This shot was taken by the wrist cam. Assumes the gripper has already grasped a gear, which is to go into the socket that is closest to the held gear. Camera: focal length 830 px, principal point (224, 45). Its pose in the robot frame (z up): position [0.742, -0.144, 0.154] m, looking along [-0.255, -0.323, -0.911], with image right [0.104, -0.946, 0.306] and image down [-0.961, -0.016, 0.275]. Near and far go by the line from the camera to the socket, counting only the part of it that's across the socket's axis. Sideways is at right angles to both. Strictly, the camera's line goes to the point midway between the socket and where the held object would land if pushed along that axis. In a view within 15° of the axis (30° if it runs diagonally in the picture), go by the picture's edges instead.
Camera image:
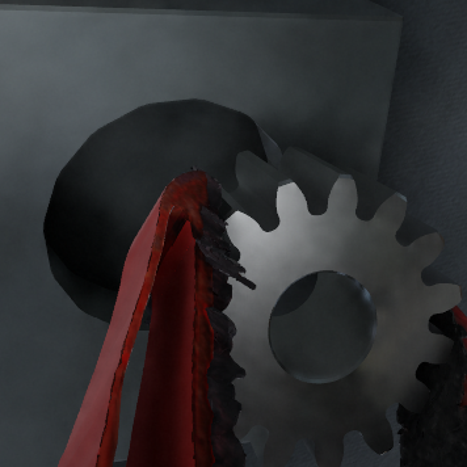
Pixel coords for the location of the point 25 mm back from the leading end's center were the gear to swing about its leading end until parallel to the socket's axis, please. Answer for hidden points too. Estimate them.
(338, 364)

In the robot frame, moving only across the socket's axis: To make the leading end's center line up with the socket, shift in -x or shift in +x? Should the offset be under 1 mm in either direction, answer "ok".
+x

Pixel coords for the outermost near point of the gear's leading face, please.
(209, 166)

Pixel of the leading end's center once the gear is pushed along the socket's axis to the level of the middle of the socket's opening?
(254, 241)

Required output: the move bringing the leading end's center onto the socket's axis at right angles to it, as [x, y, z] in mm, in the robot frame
[5.2, 15.4, 0.0]

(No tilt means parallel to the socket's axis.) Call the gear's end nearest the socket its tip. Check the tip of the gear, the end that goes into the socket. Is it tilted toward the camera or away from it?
Away from it

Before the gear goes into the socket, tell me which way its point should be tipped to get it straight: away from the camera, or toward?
Toward

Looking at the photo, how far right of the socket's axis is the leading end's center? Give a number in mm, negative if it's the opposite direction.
10

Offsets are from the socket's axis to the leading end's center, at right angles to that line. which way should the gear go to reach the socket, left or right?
left

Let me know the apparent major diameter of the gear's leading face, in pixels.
255 px

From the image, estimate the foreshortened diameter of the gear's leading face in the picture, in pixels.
236 px

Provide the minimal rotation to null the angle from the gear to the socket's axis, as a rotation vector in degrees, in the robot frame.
[7, -14, 0]

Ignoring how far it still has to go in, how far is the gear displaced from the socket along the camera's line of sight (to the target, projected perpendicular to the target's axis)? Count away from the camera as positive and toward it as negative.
+13 mm

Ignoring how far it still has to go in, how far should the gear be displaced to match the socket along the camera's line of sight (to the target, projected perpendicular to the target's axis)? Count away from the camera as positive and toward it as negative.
-13 mm

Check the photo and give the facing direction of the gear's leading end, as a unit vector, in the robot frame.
[-0.23, -0.12, -0.96]

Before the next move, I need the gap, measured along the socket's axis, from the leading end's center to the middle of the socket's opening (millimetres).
10 mm

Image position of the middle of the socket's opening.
(173, 219)
